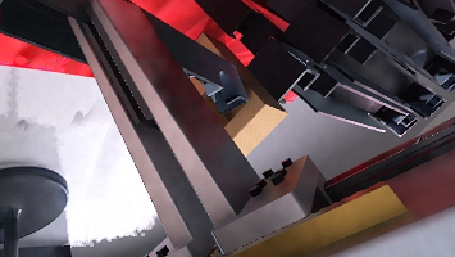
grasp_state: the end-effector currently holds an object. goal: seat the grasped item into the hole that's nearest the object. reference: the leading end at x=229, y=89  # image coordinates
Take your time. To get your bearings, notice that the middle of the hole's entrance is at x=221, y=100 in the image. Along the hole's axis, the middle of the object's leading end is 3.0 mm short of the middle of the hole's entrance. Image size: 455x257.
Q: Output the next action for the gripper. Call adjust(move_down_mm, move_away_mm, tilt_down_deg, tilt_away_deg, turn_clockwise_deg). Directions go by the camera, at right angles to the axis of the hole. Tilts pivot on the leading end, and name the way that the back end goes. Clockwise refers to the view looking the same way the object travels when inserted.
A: adjust(9.4, 6.1, 2, 7, -17)
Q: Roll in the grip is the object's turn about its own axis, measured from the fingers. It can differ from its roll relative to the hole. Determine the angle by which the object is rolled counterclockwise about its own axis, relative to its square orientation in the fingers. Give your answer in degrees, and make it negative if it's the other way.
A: -6
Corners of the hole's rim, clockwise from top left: x=221, y=72, x=246, y=103, x=220, y=131, x=199, y=98
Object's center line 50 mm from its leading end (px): x=188, y=69
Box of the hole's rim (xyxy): [199, 72, 246, 131]
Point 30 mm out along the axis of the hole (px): x=193, y=90
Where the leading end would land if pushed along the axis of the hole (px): x=231, y=90
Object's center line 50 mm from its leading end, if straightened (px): x=180, y=70
